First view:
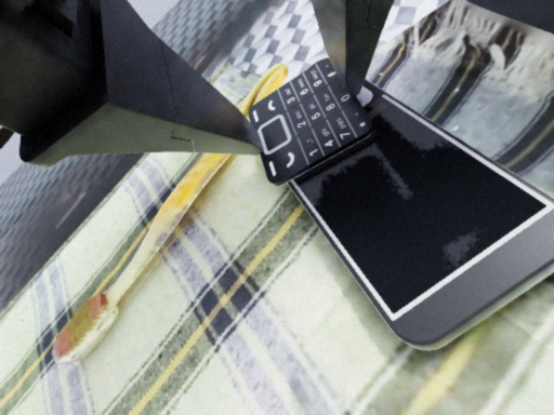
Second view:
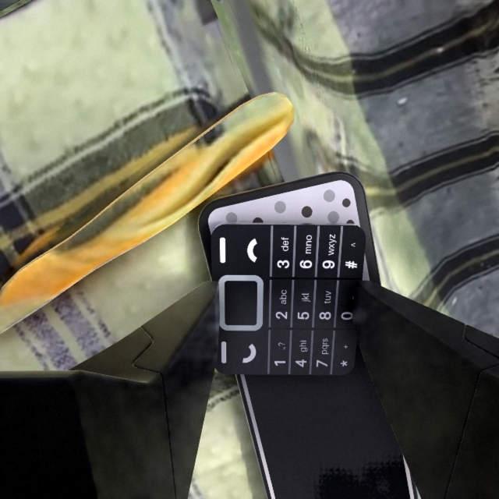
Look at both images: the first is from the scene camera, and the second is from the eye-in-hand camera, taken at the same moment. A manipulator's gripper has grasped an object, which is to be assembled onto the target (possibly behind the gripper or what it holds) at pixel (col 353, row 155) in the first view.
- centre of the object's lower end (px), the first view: (304, 121)
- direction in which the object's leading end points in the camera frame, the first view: [0.48, 0.41, 0.78]
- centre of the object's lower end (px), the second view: (285, 300)
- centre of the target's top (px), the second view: (316, 377)
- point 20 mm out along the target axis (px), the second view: (328, 417)
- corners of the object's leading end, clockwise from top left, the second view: (211, 222), (364, 223), (351, 370), (214, 369)
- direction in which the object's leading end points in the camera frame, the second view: [0.00, -0.27, 0.96]
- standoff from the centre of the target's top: 2.9 mm
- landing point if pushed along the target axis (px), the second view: (284, 297)
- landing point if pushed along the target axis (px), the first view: (307, 126)
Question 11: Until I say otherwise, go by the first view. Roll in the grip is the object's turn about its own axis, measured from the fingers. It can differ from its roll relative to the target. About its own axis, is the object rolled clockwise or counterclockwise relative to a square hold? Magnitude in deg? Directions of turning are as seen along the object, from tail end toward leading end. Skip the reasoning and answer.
clockwise, 1 deg
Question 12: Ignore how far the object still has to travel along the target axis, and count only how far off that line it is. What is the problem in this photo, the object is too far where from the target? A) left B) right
A
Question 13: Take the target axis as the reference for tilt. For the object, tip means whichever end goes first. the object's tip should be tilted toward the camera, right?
yes
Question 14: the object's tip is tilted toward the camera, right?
no
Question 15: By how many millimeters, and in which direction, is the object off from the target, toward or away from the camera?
26.8 mm away from the camera
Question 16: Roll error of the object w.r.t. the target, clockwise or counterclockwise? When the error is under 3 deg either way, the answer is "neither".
clockwise
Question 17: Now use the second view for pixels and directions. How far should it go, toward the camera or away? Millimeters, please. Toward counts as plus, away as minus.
-28.0 mm
